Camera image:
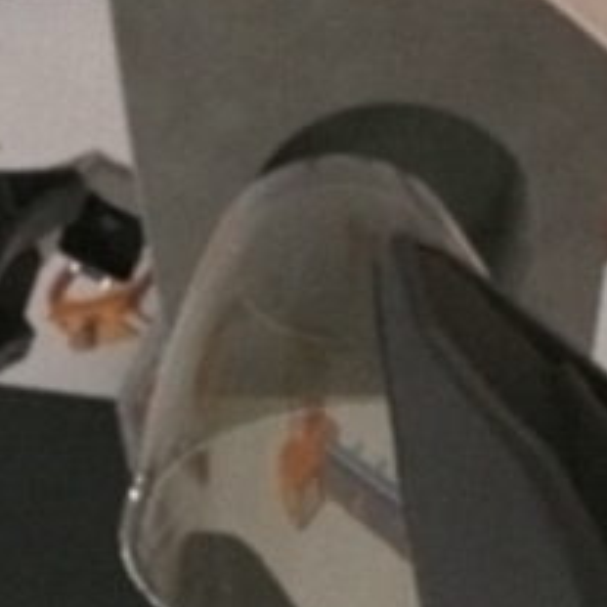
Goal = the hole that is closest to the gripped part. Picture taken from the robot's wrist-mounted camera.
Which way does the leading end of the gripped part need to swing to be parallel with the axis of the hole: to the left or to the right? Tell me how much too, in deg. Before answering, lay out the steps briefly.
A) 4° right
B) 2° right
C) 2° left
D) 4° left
Leading end at (335,259)
50 mm back along its center line: (346,425)
If it were straight, that would be at (324,413)
The difference has a component of 21.9 px to the right
At about 5.63 px/mm, that's 21.9 / 5.63 = 3.9 mm
Its rear end leans asin(3.9 / 50) = 4° that way, so its leading end points to the left
So: A
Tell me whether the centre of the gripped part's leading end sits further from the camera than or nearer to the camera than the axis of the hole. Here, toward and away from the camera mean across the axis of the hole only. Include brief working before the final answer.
Leading end at (335,259), hole at (391,239)
Gap along the axis ≈ 13.1 mm
Pushed straight in, it lands at (338,229)
Its miss has a component of 8.7 px nearer to the camera
Scale that way ≈ 3.61 px/mm
Offset = 8.7 / 3.61 = 2.4 mm
So: Nearer
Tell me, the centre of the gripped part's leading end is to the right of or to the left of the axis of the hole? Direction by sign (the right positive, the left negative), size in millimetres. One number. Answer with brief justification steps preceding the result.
Leading end at (335,259), hole at (391,239)
Gap along the axis ≈ 13.1 mm
Pushed straight in, it lands at (338,229)
Its miss has a component of 53.8 px to the left
Scale that way ≈ 4.23 px/mm
Offset = 53.8 / 4.23 = 12.7 mm
So: -12.7
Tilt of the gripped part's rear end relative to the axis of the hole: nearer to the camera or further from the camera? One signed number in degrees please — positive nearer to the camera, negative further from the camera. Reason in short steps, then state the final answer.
Leading end at (335,259)
50 mm back along its center line: (346,425)
If it were straight, that would be at (324,413)
The difference has a component of 11.7 px further from the camera
At about 4.04 px/mm, that's 11.7 / 4.04 = 2.9 mm
Its rear end leans asin(2.9 / 50) = 3° that way, so its leading end points nearer to the camera
So: -3
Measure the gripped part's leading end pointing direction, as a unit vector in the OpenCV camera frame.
[-0.09, -0.54, 0.84]
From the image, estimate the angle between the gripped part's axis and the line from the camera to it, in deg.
37°
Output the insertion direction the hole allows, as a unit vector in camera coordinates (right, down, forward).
[-0.02, -0.48, 0.87]
